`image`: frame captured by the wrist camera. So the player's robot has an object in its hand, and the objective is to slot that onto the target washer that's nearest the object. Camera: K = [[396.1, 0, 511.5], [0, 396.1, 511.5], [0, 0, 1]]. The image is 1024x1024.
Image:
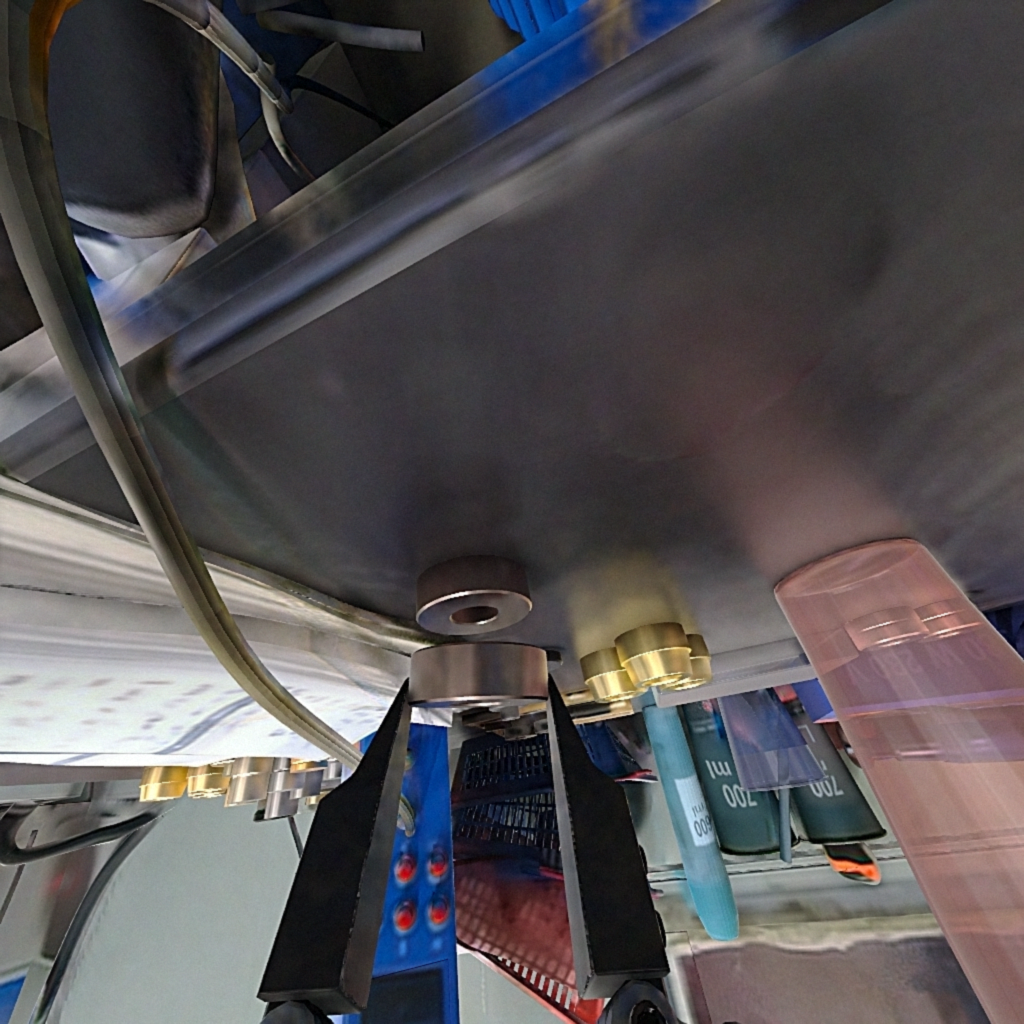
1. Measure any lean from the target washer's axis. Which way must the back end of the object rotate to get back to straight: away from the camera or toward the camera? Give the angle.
Toward the camera, 6°
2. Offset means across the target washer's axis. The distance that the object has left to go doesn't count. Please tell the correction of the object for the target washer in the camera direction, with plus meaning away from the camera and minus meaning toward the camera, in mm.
+11 mm
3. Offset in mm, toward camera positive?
11 mm
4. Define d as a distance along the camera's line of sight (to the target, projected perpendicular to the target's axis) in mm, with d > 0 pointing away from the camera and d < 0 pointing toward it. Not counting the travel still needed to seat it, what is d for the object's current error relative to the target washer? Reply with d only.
-11
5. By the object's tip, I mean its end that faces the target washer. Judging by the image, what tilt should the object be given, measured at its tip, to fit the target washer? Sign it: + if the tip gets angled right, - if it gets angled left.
-6°
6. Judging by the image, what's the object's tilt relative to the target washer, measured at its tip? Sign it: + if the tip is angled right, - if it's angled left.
6°
